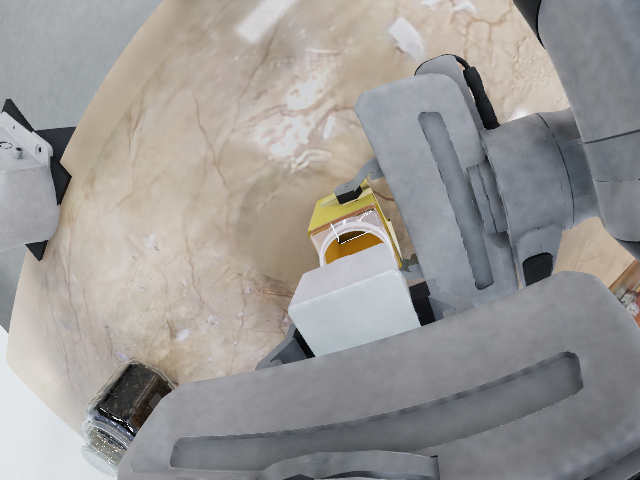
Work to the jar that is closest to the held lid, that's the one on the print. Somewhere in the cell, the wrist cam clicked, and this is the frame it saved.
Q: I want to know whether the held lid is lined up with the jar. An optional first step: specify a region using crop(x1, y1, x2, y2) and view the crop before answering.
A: crop(230, 160, 440, 370)
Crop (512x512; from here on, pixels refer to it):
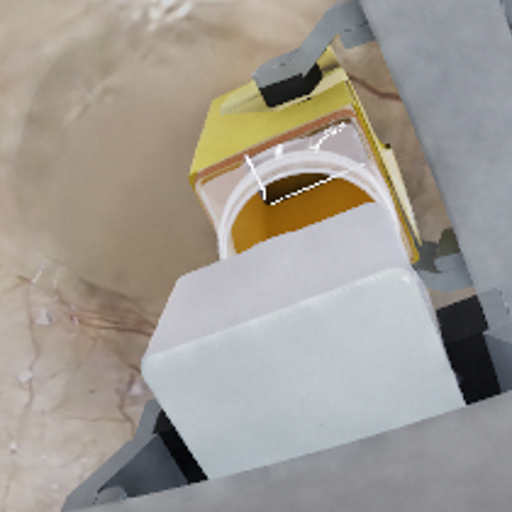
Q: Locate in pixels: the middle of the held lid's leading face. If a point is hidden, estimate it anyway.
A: [317, 330]
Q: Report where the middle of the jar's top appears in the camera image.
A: [310, 253]
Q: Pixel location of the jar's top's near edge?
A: [300, 167]
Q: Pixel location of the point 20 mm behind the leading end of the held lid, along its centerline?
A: [319, 381]
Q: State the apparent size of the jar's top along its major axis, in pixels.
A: 177
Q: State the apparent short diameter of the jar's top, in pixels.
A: 162
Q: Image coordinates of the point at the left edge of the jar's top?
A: [221, 263]
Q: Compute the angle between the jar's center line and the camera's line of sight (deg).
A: 23.5
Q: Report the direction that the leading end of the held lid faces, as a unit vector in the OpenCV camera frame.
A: [0.08, -0.39, 0.92]
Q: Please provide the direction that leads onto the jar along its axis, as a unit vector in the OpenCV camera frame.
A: [0.06, -0.33, 0.94]
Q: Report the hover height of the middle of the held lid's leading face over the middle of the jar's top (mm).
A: 34.3
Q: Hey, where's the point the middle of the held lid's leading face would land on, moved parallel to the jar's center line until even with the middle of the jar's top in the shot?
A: [310, 269]
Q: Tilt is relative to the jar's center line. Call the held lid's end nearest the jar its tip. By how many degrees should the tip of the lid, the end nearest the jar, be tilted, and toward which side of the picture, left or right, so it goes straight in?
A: 1.9° to the left
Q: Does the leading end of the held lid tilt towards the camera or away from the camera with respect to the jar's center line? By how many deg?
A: 3.5 degrees towards
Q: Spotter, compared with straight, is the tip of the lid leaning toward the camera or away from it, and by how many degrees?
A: Toward the camera, 3.5°
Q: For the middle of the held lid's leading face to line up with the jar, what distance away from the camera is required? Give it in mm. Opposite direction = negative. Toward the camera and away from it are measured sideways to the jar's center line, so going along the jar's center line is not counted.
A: -4.6
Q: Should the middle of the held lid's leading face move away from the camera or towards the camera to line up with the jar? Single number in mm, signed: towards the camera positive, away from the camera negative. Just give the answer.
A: 4.6
